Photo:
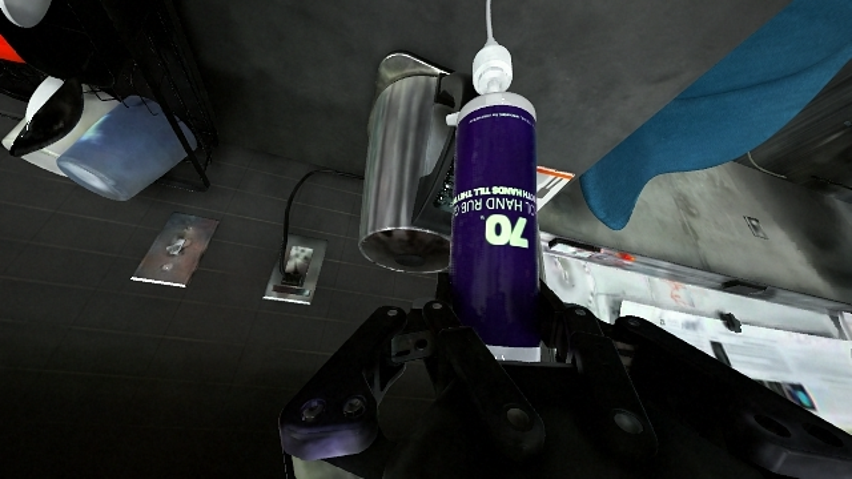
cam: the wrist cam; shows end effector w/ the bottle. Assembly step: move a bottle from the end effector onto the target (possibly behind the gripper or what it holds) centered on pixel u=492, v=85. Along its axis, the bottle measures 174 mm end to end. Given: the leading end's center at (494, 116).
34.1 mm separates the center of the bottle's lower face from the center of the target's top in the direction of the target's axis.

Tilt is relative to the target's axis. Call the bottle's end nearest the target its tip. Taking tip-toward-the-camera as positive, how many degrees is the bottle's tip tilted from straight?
14 degrees
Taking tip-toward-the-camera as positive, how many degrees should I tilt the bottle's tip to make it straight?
-14 degrees
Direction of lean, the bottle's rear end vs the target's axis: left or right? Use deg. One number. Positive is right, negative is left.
-4
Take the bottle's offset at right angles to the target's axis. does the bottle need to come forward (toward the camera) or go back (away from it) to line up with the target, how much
back, 2 mm
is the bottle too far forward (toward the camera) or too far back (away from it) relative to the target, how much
too far forward, 2 mm
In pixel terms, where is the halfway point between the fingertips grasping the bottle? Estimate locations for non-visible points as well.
(485, 286)
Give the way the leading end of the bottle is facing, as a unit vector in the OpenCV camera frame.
[0.07, -0.97, 0.24]
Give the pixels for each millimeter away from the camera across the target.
1.4
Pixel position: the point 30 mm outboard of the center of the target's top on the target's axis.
(494, 114)
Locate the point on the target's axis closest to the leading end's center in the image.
(495, 118)
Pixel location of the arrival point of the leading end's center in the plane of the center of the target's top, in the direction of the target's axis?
(492, 82)
